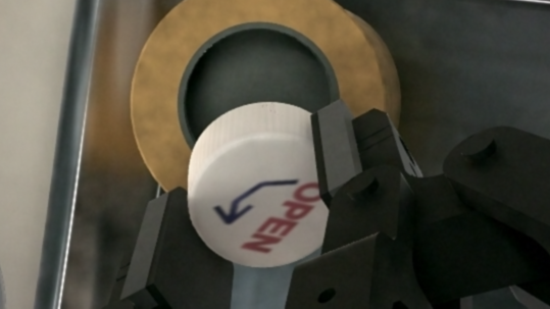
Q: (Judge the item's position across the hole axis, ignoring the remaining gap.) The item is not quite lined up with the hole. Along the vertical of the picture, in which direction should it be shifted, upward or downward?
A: Upward
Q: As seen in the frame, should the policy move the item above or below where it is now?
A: Above
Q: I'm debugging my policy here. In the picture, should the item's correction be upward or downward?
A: Upward
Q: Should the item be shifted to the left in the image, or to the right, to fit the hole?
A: It should be shifted to the left.
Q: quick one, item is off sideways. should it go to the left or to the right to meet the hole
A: to the left
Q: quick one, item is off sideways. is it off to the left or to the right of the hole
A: to the right
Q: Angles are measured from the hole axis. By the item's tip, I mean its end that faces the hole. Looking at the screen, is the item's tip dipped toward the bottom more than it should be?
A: No
